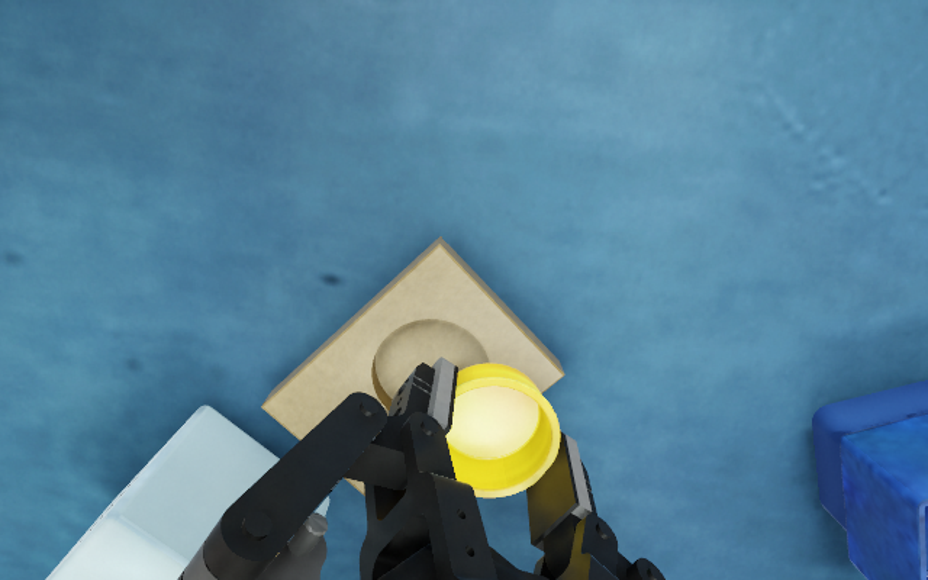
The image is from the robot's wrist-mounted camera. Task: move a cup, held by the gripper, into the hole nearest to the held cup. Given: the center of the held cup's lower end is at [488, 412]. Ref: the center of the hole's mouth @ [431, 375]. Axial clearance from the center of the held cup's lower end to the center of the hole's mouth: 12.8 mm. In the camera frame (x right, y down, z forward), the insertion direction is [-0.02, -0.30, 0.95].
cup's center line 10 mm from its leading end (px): [490, 427]
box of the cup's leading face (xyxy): [432, 361, 543, 460]
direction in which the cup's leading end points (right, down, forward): [-0.02, -0.30, 0.95]
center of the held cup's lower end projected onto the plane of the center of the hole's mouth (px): [486, 396]
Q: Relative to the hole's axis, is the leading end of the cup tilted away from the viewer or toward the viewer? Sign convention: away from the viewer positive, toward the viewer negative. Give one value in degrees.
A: 0
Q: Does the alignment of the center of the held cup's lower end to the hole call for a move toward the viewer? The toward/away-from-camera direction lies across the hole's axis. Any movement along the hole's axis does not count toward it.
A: yes
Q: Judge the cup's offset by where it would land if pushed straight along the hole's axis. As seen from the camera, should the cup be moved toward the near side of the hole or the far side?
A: near
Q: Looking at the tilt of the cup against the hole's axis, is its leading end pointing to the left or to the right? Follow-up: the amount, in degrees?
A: 0°
